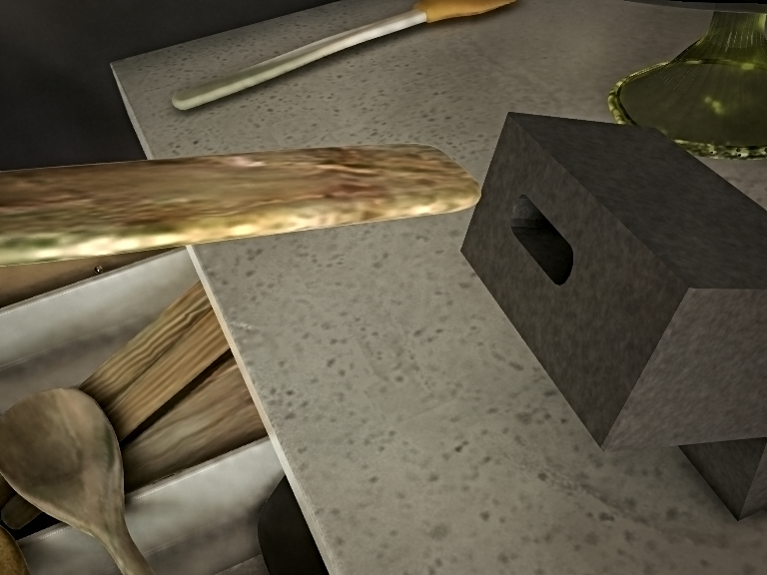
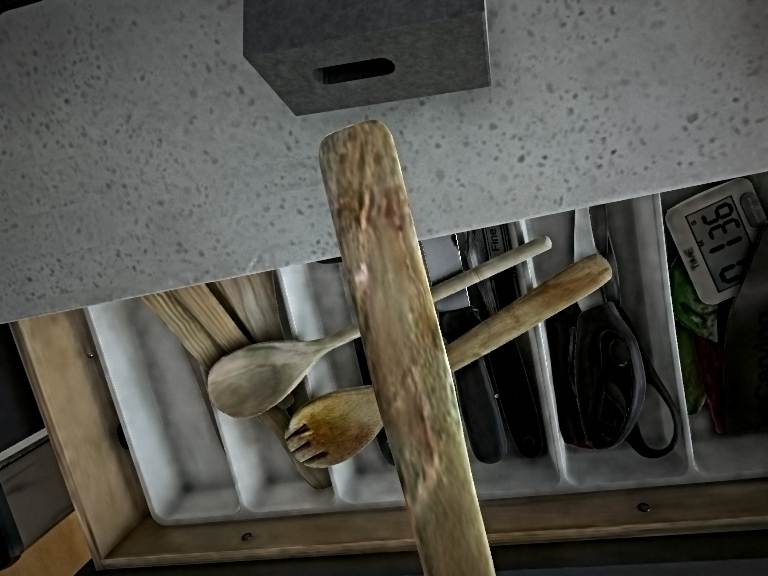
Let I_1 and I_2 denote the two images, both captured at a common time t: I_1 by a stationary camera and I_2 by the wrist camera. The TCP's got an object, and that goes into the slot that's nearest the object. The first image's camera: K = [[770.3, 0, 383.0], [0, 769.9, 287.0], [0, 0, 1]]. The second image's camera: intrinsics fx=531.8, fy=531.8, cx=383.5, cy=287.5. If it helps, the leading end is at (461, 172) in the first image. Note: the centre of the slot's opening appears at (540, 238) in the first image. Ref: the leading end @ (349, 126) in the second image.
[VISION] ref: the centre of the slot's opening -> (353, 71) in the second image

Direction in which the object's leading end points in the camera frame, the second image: [-0.24, -0.96, 0.14]
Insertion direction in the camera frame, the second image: [-0.03, -0.99, 0.16]
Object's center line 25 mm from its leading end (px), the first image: (365, 183)
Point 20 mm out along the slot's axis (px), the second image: (354, 122)
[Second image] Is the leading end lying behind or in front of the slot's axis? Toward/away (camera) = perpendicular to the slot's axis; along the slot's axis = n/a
In front
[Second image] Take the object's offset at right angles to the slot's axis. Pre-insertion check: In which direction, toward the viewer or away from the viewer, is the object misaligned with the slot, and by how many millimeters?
Toward the viewer, 19.2 mm
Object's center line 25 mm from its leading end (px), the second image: (367, 198)
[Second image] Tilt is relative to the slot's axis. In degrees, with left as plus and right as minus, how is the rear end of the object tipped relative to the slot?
-12°
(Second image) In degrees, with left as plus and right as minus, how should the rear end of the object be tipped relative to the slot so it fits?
+12°
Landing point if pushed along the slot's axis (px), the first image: (574, 181)
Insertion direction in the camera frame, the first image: [0.92, 0.01, 0.39]
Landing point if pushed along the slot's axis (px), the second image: (347, 39)
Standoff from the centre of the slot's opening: 30.9 mm
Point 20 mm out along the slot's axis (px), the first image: (472, 236)
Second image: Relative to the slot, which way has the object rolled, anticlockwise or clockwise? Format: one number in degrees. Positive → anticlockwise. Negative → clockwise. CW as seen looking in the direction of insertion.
-1
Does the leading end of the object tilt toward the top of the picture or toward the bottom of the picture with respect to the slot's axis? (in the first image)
Up
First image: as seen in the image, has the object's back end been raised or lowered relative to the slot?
it's been lowered.
